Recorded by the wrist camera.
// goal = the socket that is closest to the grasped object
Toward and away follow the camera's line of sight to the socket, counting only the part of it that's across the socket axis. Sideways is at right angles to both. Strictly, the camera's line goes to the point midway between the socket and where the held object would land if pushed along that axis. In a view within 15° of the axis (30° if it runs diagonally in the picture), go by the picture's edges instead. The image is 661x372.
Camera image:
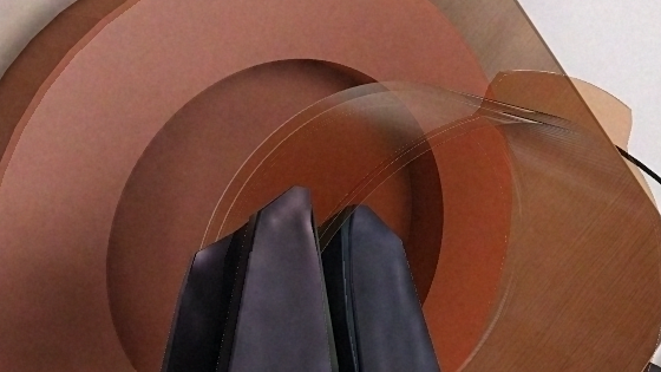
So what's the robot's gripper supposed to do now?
Swing the grasped object's rear end 6 deg toward the top of the picture, pivoting on its leading end. Move the grasped object 4.3 mm toward the bottom of the picture and 6.1 mm to the near side. Then guide it straight in.

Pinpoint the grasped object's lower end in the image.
(373, 265)

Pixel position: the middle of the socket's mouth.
(294, 246)

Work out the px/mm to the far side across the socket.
3.8

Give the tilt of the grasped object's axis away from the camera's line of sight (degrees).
38 deg

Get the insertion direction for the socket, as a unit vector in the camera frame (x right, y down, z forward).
[-0.55, -0.14, 0.83]

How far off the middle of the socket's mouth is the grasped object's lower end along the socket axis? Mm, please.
21.0 mm

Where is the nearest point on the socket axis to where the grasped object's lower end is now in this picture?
(343, 273)

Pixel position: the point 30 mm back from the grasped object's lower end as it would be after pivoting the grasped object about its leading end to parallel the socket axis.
(465, 312)

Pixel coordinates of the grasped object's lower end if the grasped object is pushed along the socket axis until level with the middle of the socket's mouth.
(323, 239)
